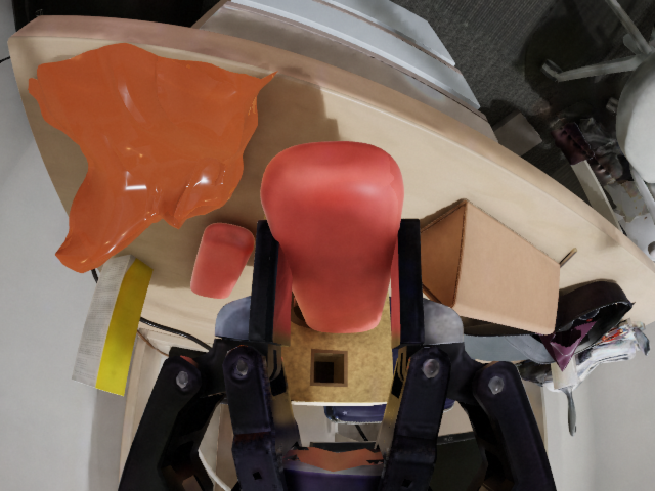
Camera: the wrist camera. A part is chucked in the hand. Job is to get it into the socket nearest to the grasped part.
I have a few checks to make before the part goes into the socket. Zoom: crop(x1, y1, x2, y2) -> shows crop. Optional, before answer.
crop(210, 40, 590, 420)
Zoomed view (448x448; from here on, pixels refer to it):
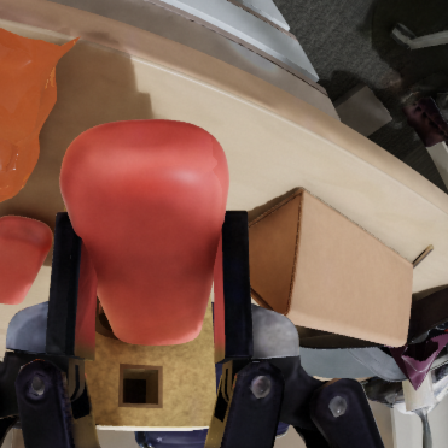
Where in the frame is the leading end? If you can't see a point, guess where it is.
[156, 322]
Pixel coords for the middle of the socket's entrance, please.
[142, 314]
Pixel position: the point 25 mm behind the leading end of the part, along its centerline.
[155, 301]
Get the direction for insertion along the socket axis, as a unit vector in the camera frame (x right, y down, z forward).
[-0.19, 0.50, 0.84]
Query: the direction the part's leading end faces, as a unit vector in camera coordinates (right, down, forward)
[0.07, 0.52, 0.85]
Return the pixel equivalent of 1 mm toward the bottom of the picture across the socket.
2.0
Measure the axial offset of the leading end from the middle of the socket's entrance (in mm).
6.6 mm
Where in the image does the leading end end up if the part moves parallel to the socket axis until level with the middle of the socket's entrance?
[153, 326]
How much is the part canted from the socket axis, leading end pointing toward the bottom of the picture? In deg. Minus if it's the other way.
0.6
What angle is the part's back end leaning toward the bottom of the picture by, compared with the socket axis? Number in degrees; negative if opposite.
-0.6
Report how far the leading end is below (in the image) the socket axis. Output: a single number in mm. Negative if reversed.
5.9
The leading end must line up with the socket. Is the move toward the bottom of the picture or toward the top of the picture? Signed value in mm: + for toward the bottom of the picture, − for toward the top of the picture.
-5.9
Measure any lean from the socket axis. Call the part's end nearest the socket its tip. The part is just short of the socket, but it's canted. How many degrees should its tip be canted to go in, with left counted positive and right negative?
+15.0°
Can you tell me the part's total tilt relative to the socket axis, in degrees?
15.0°
